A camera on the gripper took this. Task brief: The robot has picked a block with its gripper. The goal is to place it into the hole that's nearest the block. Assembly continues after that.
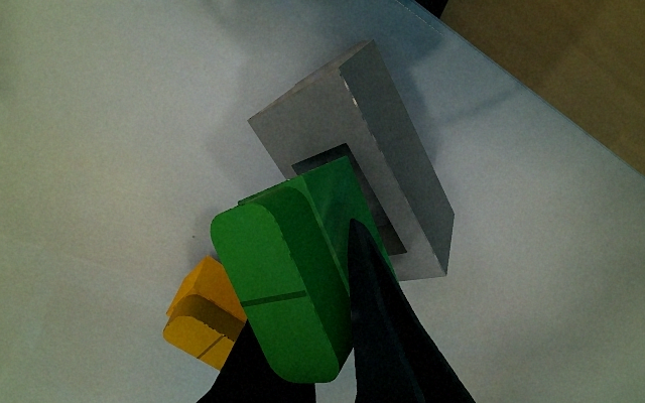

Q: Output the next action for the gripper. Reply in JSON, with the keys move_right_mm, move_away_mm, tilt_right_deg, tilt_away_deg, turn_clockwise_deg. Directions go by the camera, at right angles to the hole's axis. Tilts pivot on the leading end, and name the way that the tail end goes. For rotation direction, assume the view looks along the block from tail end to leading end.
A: {"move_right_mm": -2.3, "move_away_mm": -0.1, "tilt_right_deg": 11, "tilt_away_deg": 14, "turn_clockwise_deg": 1}
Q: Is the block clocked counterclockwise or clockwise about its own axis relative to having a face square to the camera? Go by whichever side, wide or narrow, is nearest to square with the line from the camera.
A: clockwise
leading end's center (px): (344, 231)
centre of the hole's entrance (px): (350, 209)
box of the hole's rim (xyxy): [290, 142, 407, 261]
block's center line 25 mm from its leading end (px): (319, 254)
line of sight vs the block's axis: 32 degrees
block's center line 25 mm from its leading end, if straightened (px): (324, 271)
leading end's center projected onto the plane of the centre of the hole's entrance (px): (354, 211)
